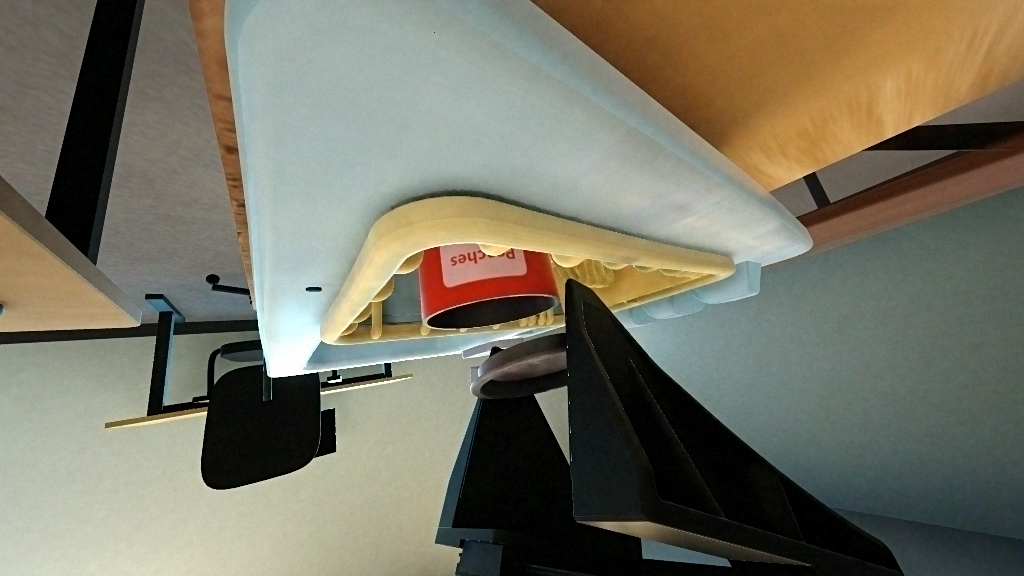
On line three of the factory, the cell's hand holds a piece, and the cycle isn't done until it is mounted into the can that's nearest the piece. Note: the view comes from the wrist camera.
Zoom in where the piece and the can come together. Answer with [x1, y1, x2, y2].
[350, 140, 760, 550]
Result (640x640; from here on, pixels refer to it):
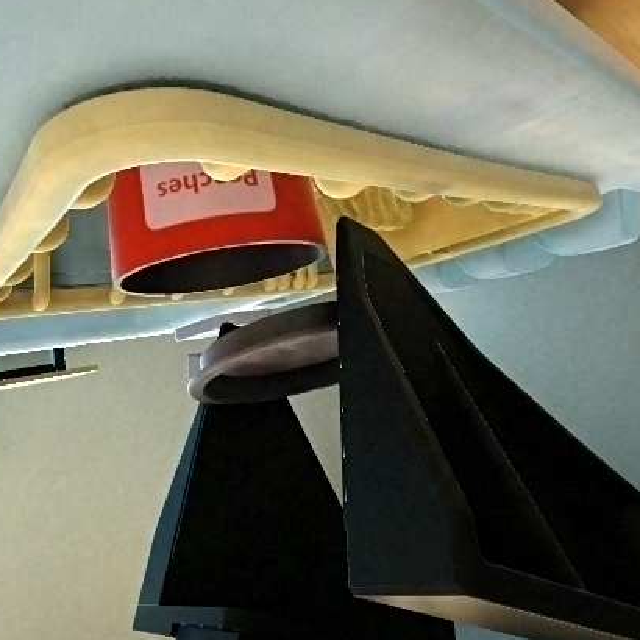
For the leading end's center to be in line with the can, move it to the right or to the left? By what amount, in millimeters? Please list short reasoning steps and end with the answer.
Leading end at [299, 341], can at [223, 271]
Gap along the axis ≈ 23.6 mm
Pushed straight in, it lands at [283, 262]
Its miss has a component of 60.4 px to the right
Scale that way ≈ 3.37 px/mm
Offset = 60.4 / 3.37 = 17.9 mm
So: 17.9 mm left
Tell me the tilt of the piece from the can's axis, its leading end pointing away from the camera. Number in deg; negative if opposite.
+15
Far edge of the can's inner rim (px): [231, 285]
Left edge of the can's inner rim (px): [124, 289]
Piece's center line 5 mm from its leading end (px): [304, 358]
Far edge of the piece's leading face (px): [299, 365]
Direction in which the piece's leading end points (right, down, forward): [-0.21, -0.85, 0.49]
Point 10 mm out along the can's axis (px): [229, 305]
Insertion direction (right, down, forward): [-0.18, -0.95, 0.25]
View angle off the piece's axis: 75°
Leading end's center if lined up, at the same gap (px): [237, 353]
